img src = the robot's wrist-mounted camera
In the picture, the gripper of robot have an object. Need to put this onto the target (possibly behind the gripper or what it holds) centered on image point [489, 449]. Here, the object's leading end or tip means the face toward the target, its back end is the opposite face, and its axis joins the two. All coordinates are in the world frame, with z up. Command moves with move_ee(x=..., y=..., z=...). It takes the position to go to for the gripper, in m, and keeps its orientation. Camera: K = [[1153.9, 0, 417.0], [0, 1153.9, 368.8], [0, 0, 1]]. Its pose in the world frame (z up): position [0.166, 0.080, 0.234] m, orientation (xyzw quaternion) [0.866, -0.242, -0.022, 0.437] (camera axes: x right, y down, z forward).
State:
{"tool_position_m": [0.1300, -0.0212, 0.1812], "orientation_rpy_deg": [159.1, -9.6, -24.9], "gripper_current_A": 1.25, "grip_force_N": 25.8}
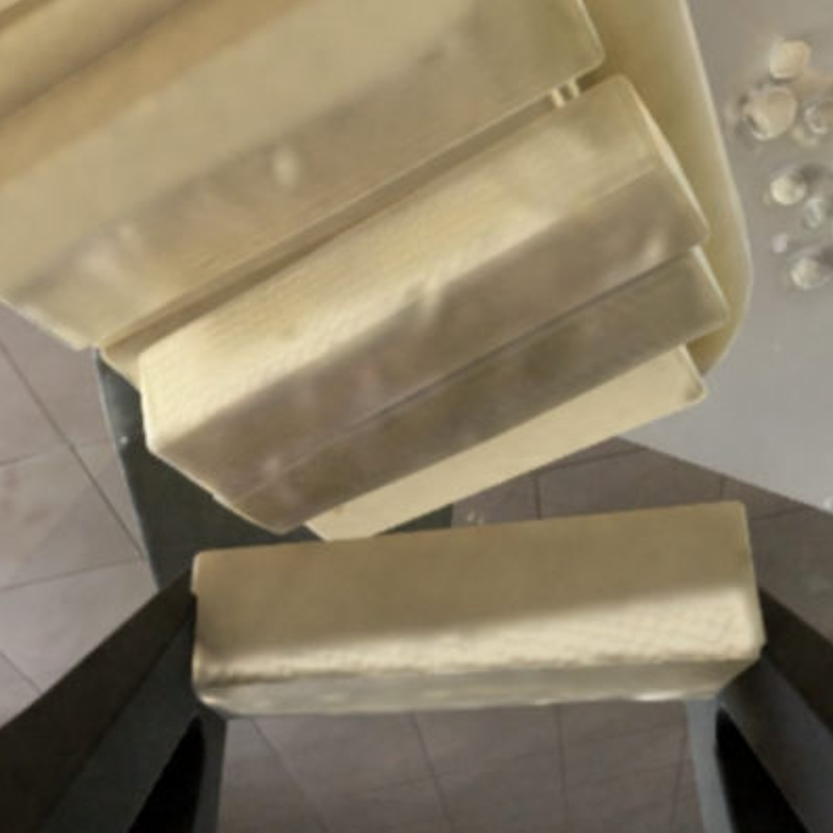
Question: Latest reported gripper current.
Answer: 1.25 A

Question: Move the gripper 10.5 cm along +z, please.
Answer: move_ee(x=0.1300, y=-0.0212, z=0.2862)

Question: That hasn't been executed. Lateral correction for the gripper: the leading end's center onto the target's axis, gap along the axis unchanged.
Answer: move_ee(x=0.1321, y=-0.0349, z=0.1812)
